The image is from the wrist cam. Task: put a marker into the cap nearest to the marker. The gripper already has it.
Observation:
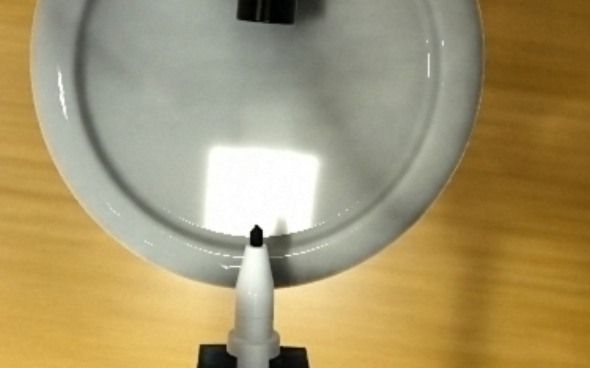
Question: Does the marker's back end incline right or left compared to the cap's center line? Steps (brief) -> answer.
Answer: Leading end at (256, 223)
20 mm back along its center line: (253, 328)
If it were straight, that would be at (247, 329)
The difference has a component of 6.8 px right
At about 5.46 px/mm, that's 6.8 / 5.46 = 1.2 mm
Its back end leans asin(1.2 / 20) = 3° that way, so its leading end points left
So: Right
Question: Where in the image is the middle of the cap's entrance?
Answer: (265, 22)
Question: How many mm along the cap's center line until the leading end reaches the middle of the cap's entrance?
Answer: 34.1 mm
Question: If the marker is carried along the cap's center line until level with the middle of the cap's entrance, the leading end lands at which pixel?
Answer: (275, 23)
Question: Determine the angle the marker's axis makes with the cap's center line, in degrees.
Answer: 4°
